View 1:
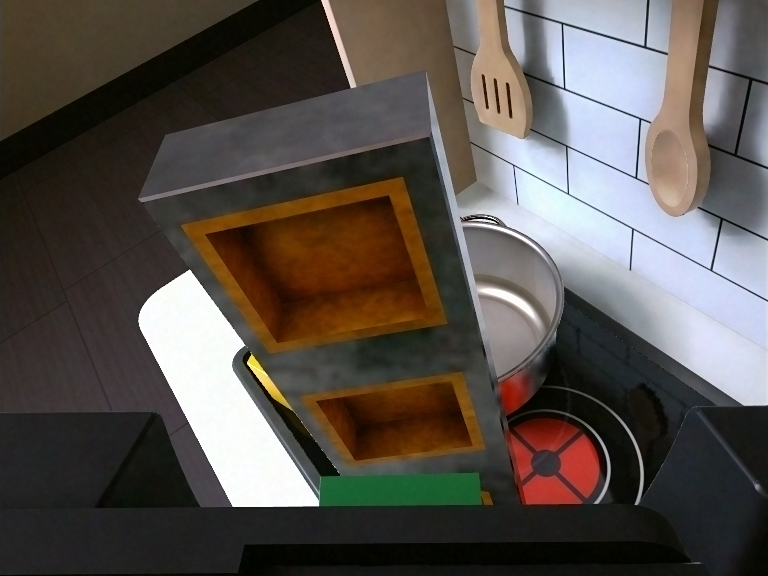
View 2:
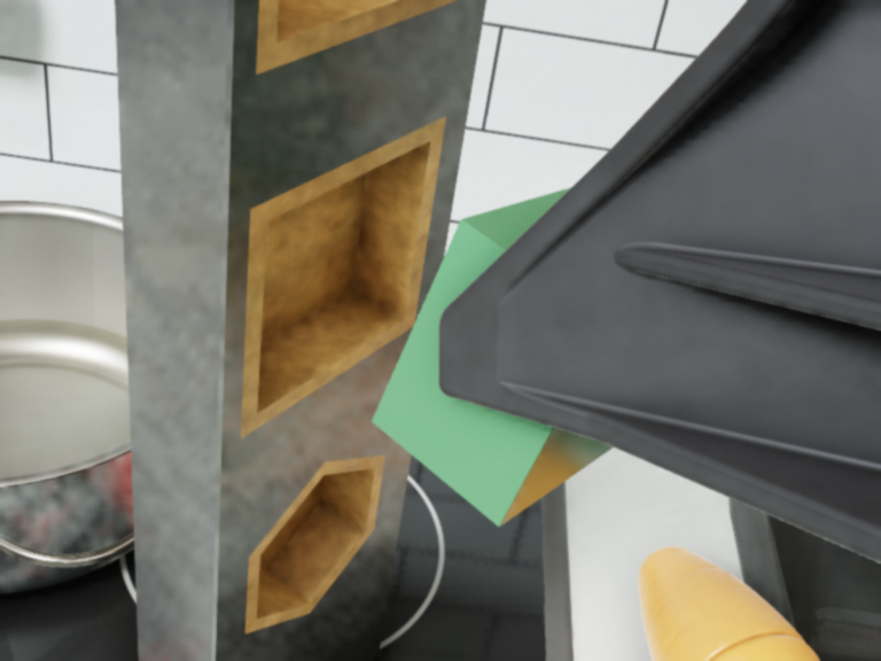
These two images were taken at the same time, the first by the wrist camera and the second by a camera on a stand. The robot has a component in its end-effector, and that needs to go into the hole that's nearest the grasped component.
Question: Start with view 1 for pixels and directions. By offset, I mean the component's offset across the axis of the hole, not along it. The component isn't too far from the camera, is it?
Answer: No, it isn't.
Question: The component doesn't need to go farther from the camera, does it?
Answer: Yes, it does.
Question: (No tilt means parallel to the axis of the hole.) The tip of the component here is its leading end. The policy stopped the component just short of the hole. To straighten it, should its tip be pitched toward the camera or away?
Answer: Its tip should be pitched away from the camera.
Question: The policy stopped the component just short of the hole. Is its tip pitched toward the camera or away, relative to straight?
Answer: Its tip is pitched toward the camera.
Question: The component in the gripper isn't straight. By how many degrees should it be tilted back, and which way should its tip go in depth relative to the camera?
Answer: 7°, tip away from the camera
